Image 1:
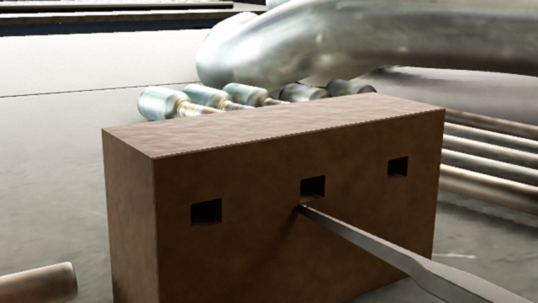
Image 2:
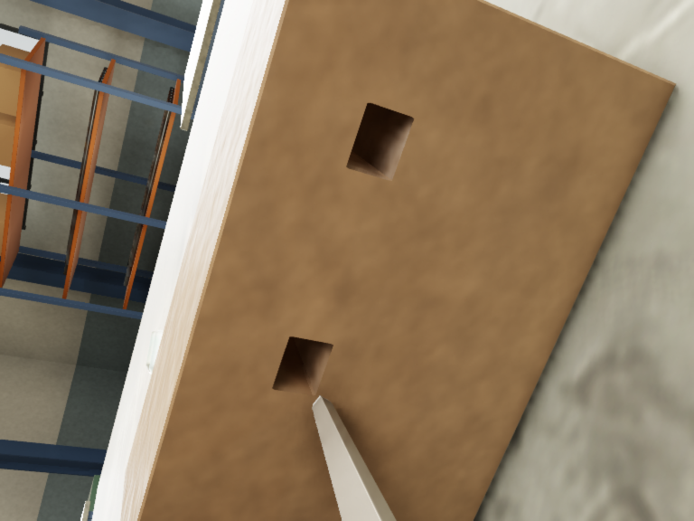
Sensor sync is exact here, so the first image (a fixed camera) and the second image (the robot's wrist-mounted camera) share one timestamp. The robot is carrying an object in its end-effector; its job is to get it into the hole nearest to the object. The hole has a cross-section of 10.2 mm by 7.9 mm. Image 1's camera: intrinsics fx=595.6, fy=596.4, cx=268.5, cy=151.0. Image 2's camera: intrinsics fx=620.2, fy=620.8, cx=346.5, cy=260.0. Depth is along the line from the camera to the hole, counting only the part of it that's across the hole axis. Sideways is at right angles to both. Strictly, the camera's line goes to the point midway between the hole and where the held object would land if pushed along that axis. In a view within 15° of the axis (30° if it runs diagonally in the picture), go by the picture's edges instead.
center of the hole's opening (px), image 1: (312, 188)
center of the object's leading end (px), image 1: (299, 207)
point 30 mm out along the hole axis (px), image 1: (378, 218)
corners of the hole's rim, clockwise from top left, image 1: (300, 180), (325, 174), (324, 197), (299, 203)
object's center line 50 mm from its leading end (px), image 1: (420, 267)
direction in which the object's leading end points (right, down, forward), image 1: [-0.58, -0.23, 0.78]
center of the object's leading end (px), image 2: (320, 402)
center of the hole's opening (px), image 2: (302, 366)
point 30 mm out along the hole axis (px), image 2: (349, 488)
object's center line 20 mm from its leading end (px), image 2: (351, 478)
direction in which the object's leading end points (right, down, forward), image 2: [-0.26, -0.34, 0.90]
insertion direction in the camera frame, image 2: [-0.26, -0.35, 0.90]
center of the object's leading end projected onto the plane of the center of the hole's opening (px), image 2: (320, 400)
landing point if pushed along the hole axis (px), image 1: (298, 206)
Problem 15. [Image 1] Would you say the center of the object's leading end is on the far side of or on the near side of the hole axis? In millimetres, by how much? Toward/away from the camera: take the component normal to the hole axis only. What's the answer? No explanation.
near side, 2.4 mm
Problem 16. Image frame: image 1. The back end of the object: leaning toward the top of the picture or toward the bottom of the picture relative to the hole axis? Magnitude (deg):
0°
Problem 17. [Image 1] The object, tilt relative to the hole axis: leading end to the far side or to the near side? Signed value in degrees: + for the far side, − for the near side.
0
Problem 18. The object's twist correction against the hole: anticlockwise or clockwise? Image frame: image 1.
The twist correction is anticlockwise.
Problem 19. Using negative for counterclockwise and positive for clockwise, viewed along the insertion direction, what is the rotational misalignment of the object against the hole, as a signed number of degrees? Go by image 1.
+21°
